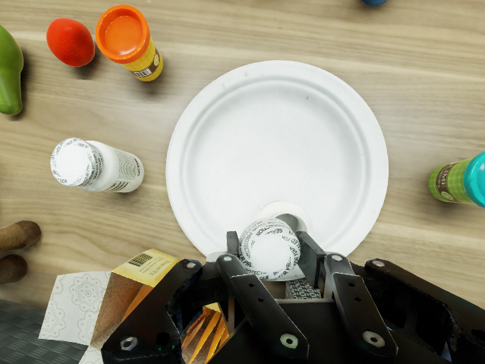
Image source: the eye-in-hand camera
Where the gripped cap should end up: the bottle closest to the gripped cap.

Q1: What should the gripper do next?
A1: Swing the gripped cap's rear end 7 degrees to the left and 18 degrees toward the top of the picture, pivoting on its leading end. Move the gripped cap 15.4 mm to the right and 5.2 mm toward the top of the picture. Then guide it straight on.
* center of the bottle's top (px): [287, 233]
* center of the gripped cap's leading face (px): [266, 241]
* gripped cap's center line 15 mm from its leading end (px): [270, 252]
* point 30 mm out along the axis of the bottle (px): [294, 240]
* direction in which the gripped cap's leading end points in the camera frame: [0.00, -0.32, 0.95]
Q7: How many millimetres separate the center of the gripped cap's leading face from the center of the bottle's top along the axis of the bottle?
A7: Unclear from nearly end-on: about 1 to 20 mm. A look from the side would settle it.
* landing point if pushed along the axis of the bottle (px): [265, 239]
